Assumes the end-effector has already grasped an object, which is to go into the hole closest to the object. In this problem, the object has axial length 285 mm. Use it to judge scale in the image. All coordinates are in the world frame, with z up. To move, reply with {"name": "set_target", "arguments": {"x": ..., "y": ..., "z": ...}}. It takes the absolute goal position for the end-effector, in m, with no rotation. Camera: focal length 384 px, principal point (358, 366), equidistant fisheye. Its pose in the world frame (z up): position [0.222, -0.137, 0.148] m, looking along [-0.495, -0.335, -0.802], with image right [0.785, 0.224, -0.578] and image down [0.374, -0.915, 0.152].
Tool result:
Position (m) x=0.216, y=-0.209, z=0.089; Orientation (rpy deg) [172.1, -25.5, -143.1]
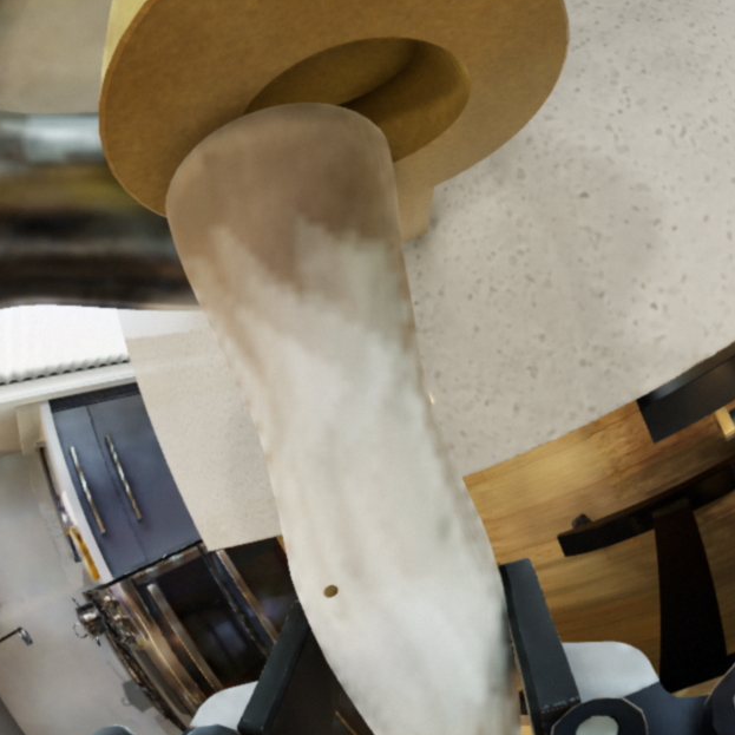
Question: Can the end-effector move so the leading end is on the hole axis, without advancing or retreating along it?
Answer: {"name": "set_target", "arguments": {"x": 0.230, "y": -0.199, "z": 0.080}}
